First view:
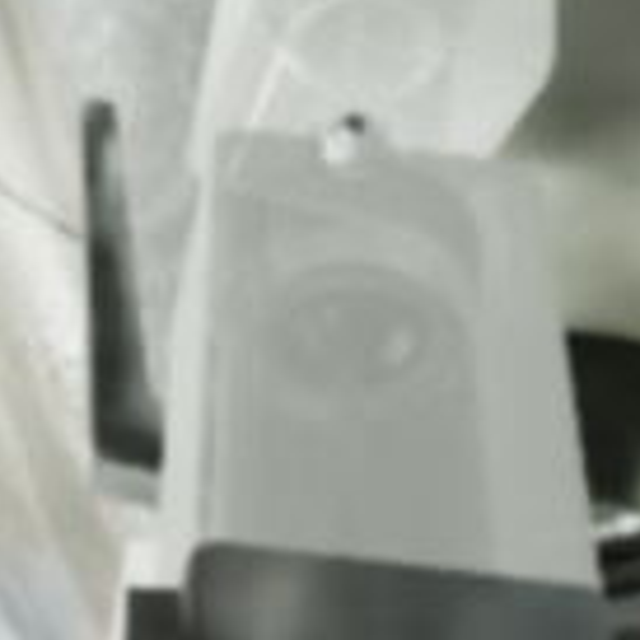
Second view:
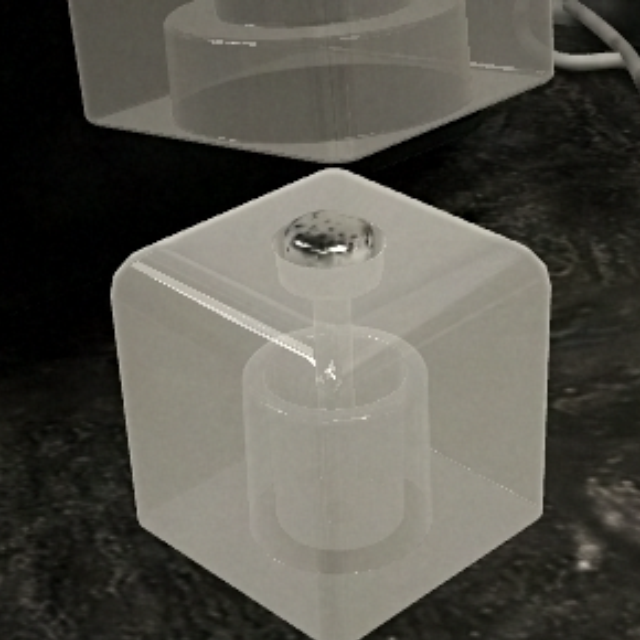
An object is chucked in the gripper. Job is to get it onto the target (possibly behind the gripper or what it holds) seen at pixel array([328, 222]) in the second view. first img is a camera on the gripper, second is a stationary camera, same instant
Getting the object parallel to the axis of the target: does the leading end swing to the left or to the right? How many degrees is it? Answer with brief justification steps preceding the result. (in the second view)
Leading end at (323, 101)
10 mm back along its center line: (316, 27)
If it were straight, that would be at (320, 30)
The difference has a component of 3.7 px to the left
At about 7.55 px/mm, that's 3.7 / 7.55 = 0.5 mm
Its tail end leans asin(0.5 / 10) = 3° that way, so its leading end points to the right
Final answer: 3 degrees left
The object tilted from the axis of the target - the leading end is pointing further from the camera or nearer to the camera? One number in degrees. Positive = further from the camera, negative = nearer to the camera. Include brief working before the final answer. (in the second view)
If it were straight, the object would be seen about 67° from end-on
It's seen about 76° from end-on
Its tail end leans 76 - 67 = 9° further from the camera, so its leading end points nearer to the camera
Final answer: -9
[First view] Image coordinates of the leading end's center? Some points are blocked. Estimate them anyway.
(341, 253)
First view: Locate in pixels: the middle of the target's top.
(351, 161)
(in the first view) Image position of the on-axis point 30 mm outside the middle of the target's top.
(333, 318)
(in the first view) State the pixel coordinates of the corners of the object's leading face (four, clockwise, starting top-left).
(215, 121), (547, 162), (446, 364), (169, 330)
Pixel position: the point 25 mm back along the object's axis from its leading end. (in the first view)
(345, 382)
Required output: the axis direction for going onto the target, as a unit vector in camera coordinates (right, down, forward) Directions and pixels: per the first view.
[0.19, -0.87, 0.46]
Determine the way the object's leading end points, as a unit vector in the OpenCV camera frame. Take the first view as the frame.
[0.09, -0.81, 0.58]
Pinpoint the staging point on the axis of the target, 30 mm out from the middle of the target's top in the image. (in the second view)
(319, 17)
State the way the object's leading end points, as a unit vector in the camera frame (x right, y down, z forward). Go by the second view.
[0.06, 0.91, 0.42]
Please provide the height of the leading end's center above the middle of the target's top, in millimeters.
18.2
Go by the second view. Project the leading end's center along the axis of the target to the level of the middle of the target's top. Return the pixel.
(328, 221)
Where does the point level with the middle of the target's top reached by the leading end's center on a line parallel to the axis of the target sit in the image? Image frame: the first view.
(352, 161)
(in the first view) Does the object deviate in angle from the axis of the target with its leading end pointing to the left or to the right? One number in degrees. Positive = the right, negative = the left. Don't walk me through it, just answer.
-6
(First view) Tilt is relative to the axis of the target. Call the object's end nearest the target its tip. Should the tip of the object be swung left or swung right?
It should be swung right.
